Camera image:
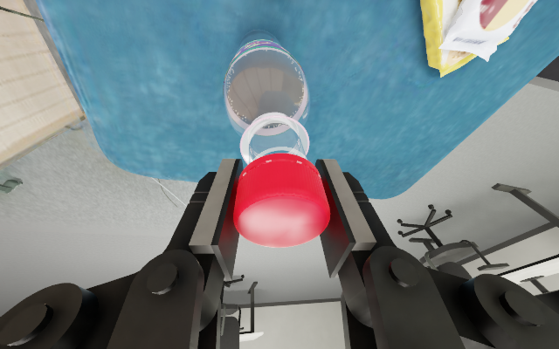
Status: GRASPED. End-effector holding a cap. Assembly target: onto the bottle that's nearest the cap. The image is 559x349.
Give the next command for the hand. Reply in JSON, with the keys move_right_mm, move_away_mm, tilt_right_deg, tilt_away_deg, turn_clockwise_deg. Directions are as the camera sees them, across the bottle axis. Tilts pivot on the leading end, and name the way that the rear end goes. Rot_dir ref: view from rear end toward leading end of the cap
{"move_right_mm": 0.7, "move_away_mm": 0.1, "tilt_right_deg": 3, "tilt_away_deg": 3, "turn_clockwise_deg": 0}
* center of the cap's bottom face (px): (279,186)
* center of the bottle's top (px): (279,171)
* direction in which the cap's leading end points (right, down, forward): [-0.05, -0.65, 0.76]
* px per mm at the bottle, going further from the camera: 1.8
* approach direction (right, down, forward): [-0.11, -0.68, 0.72]
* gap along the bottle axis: 8.3 mm
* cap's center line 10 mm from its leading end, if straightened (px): (283,208)
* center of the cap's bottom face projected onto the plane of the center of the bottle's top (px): (277,171)
